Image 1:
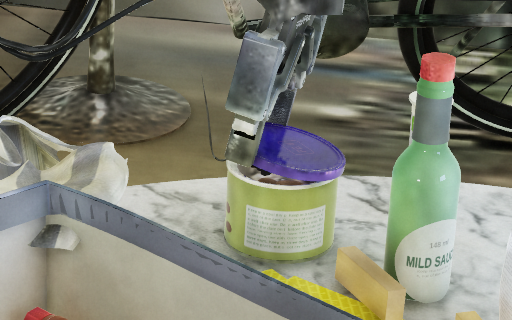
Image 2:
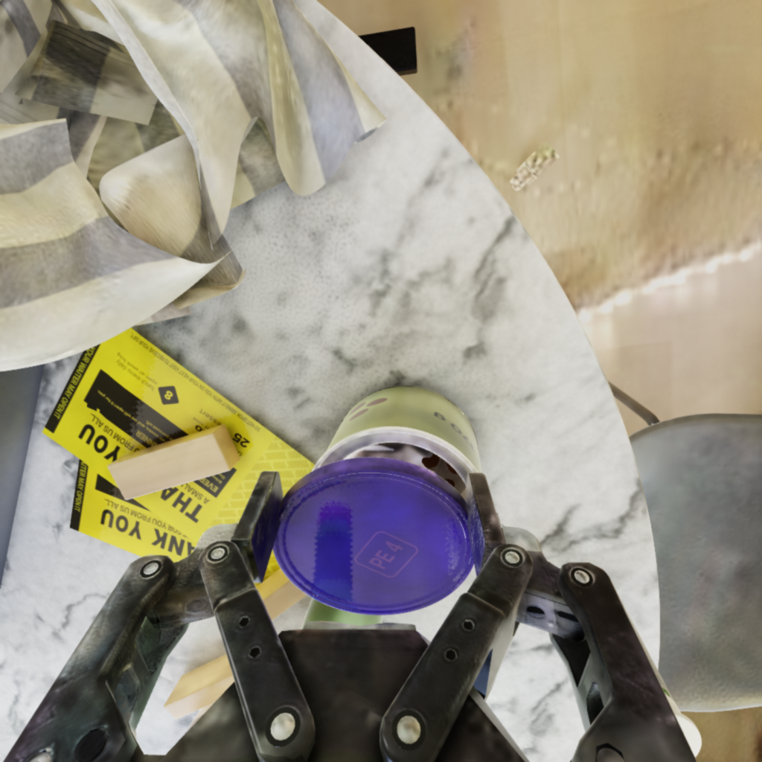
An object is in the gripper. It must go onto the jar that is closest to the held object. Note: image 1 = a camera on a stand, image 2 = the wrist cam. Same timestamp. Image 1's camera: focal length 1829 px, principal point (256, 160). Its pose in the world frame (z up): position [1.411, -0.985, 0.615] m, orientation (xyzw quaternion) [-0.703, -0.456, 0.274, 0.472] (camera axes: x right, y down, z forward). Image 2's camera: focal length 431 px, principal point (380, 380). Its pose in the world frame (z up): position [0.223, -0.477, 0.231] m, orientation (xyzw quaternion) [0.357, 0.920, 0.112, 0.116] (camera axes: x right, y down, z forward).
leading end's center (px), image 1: (286, 155)
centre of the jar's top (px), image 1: (283, 161)
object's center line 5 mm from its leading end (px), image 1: (288, 149)
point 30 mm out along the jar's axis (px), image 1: (285, 124)
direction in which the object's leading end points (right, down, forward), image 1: [-0.25, 0.90, 0.36]
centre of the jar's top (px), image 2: (394, 517)
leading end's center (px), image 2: (374, 536)
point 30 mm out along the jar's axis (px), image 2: (386, 563)
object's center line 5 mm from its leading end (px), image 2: (374, 545)
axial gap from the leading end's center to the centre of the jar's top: 9.2 mm
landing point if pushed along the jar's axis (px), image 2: (377, 523)
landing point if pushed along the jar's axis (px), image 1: (286, 166)
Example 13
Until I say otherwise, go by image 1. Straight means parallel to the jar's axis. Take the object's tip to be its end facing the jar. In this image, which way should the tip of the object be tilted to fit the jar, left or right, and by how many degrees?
Right, 11.6 degrees
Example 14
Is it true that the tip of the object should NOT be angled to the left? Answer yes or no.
yes
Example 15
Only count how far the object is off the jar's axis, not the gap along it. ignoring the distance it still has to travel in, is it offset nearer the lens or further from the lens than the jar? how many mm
nearer the lens, 8.5 mm
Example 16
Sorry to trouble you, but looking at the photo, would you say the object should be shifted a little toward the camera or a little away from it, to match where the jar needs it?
away
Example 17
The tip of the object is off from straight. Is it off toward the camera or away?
toward
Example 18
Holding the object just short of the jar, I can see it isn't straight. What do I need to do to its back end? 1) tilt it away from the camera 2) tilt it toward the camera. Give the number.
2
